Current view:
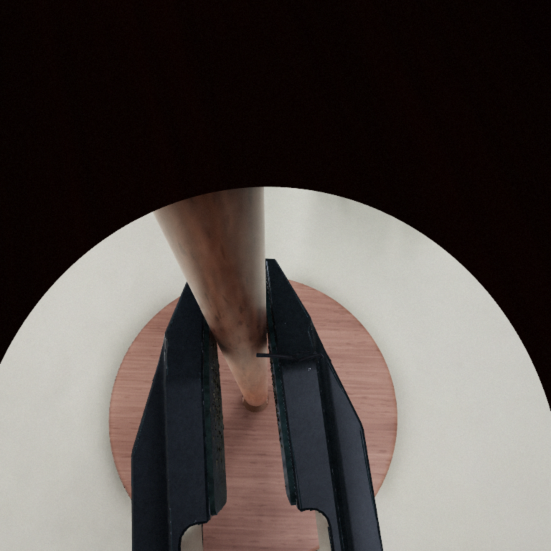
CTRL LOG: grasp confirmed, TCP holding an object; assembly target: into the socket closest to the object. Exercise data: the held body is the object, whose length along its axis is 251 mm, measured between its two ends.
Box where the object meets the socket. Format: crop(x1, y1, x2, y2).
crop(200, 340, 300, 440)
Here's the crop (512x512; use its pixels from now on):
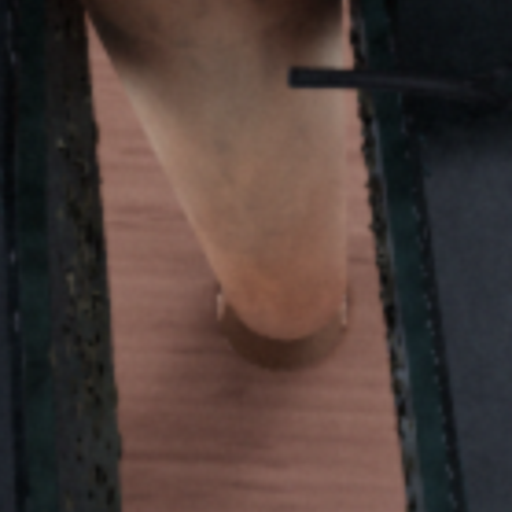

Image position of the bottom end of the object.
x=286, y=276

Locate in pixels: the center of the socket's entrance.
x=282, y=304

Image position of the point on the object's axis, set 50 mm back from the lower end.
x=270, y=213

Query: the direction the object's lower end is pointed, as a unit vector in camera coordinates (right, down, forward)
[-0.01, 0.33, 0.94]

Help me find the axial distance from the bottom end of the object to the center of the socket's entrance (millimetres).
4 mm

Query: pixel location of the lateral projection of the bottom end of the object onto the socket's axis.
x=282, y=293

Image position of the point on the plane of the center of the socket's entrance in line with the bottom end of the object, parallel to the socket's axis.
x=285, y=287

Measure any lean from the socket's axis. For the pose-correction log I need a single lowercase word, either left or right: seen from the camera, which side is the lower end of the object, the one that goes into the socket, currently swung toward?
right

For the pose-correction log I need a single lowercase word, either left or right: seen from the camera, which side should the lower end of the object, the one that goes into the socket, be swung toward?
left

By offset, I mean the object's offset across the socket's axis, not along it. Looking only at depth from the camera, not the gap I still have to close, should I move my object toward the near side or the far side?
Toward the near side.

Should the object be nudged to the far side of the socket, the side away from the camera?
No

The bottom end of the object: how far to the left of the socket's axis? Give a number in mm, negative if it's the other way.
0

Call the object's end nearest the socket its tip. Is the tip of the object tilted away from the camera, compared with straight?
Yes
